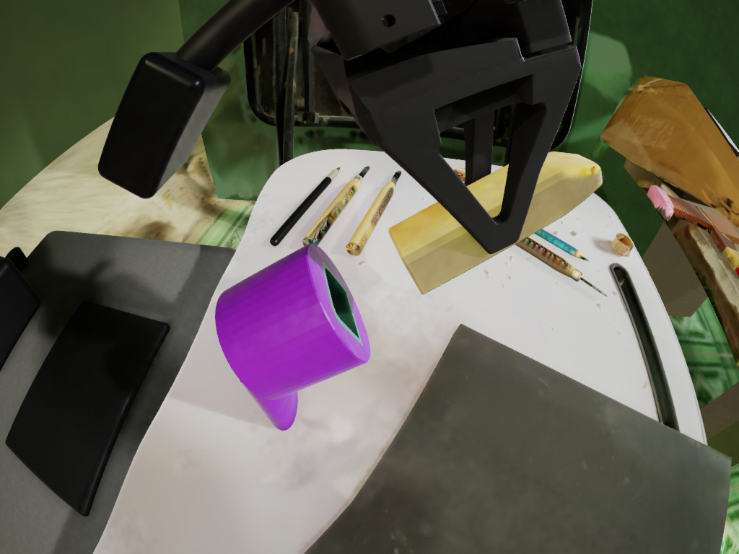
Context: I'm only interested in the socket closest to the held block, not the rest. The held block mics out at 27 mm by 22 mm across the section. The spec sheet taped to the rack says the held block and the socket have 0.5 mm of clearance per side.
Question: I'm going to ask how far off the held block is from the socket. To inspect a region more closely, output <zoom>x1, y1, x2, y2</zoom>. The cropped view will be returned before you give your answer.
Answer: <zoom>210, 50, 590, 430</zoom>
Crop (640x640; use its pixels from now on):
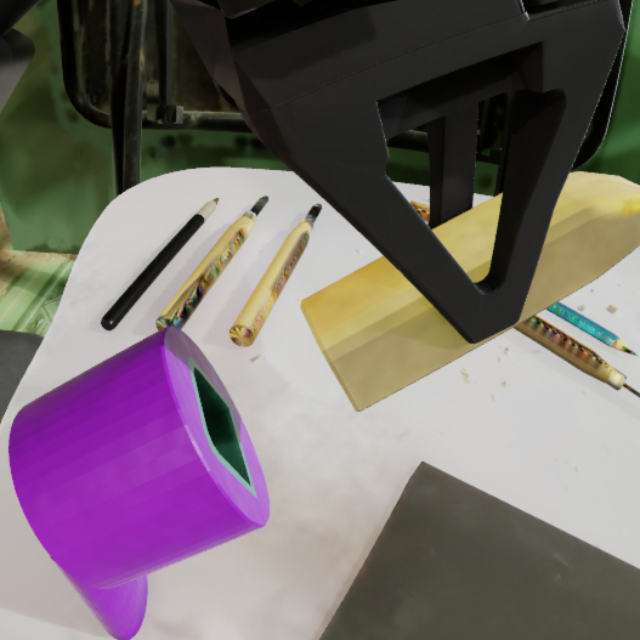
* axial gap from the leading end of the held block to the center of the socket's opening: 31.9 mm
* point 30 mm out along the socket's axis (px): (326, 372)
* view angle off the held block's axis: 88°
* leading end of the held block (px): (324, 352)
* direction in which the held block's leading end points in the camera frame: [-0.87, 0.47, 0.15]
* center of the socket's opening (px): (220, 423)

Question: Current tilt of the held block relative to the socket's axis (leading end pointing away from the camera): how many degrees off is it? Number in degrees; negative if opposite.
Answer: 2
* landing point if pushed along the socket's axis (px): (213, 407)

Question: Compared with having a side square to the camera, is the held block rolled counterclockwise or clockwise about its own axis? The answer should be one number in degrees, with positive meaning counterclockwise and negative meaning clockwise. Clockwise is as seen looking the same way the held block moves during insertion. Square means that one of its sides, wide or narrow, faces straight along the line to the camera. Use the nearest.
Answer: 35

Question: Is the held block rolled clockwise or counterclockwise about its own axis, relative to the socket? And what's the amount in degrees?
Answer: clockwise, 13°

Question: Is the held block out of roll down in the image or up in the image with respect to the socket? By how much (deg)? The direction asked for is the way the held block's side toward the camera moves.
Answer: up, 13°
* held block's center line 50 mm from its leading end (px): (494, 260)
